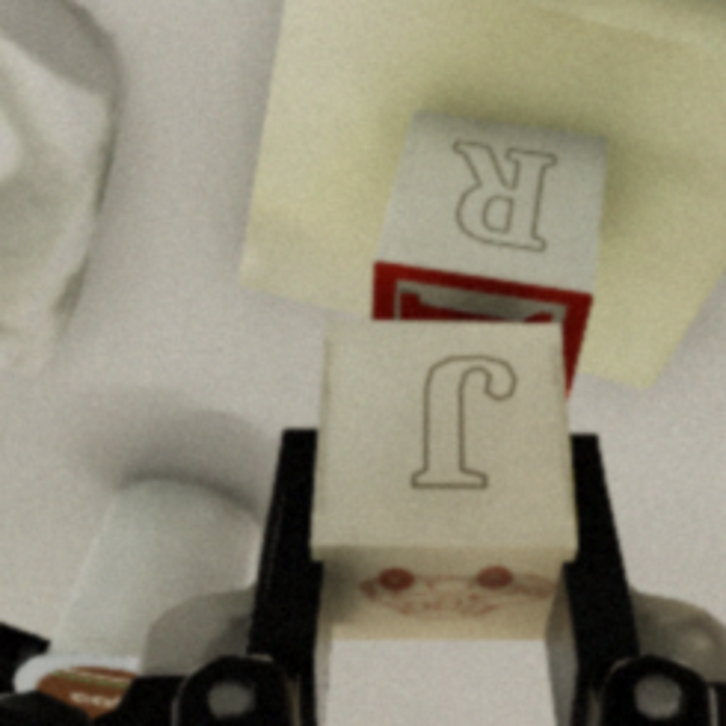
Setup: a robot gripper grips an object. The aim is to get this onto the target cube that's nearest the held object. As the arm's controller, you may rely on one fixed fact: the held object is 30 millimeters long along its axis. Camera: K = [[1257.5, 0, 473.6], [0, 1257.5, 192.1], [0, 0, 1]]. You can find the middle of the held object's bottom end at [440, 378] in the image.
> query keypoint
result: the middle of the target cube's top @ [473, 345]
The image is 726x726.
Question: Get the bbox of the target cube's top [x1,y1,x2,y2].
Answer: [366, 258, 595, 422]
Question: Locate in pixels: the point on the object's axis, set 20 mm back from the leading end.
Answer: [440, 515]
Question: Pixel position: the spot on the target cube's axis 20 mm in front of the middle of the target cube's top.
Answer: [453, 467]
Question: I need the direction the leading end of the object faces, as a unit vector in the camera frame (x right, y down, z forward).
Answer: [-0.02, -0.76, 0.64]
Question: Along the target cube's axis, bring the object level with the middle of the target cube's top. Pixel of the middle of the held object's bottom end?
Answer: [447, 342]
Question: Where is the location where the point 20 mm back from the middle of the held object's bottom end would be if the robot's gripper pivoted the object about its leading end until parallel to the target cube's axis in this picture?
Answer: [416, 507]
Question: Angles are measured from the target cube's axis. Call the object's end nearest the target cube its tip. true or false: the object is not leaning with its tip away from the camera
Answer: true
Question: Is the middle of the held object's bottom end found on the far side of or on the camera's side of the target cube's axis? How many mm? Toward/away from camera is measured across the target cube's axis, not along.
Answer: 0.5 mm to the far side
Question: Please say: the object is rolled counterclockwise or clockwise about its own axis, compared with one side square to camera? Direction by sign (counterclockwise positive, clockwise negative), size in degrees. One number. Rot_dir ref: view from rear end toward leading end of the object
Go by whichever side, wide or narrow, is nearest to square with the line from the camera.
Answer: -1.6
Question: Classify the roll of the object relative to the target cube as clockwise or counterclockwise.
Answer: counterclockwise
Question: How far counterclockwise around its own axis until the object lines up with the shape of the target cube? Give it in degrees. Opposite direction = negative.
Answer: -1.9
